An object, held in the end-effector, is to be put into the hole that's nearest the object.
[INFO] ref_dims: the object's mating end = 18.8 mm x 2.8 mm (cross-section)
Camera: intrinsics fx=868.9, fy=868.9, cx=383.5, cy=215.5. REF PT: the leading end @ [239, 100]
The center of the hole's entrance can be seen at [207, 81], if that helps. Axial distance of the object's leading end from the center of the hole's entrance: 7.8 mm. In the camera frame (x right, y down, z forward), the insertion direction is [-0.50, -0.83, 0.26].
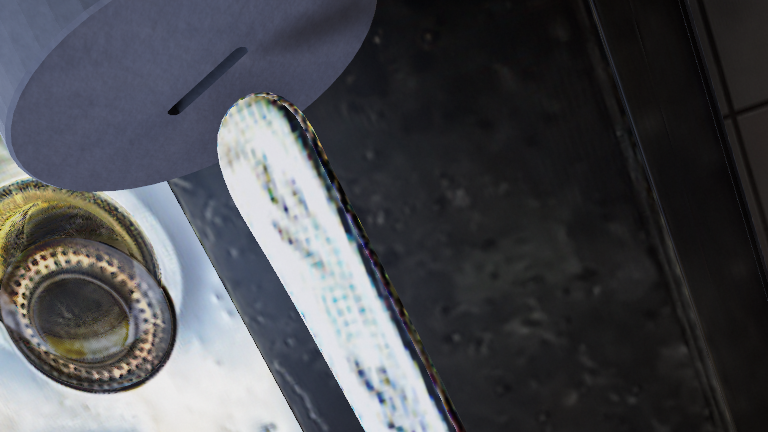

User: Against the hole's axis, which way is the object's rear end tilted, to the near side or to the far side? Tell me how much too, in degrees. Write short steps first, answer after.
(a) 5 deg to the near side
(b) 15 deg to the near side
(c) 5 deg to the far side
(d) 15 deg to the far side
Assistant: Leading end at [239, 100]
50 mm back along its center line: [377, 364]
If it were straight, that would be at [385, 357]
The difference has a component of 3.2 px to the far side
At about 0.76 px/mm, that's 3.2 / 0.76 = 4.2 mm
Its rear end leans asin(4.2 / 50) = 5° that way, so its leading end points to the near side
Answer: c
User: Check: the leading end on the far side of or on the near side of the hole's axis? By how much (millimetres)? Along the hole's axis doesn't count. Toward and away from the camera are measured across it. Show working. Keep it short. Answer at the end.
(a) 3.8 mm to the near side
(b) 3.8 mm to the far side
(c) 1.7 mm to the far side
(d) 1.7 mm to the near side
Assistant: Leading end at [239, 100], hole at [207, 81]
Gap along the axis ≈ 7.8 mm
Pushed straight in, it lands at [218, 63]
Its miss has a component of 10.6 px to the near side
Scale that way ≈ 2.81 px/mm
Offset = 10.6 / 2.81 = 3.8 mm
Answer: a
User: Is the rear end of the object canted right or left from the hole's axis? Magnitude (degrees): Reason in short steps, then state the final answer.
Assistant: Leading end at [239, 100]
50 mm back along its center line: [377, 364]
If it were straight, that would be at [385, 357]
The difference has a component of 9.5 px left
At about 6.4 px/mm, that's 9.5 / 6.4 = 1.5 mm
Its rear end leans asin(1.5 / 50) = 2° that way, so its leading end points right
Answer: Left, 2 deg
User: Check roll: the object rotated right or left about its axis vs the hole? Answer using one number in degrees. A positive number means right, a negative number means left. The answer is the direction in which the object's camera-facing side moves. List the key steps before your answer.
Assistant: Across its leading end, its midline runs from [219, 114] to [259, 84]
Matched to the hole, that would run from [219, 115] to [258, 84]
So it's rolled about 1° right
Answer: 1
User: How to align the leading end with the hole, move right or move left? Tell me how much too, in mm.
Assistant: Left, 3.2 mm
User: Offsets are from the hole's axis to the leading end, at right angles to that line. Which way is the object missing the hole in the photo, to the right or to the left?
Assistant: It's missing it to the right.
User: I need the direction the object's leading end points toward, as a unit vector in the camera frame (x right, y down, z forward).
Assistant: [-0.47, -0.86, 0.18]
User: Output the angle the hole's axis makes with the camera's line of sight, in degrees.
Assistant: 62 deg
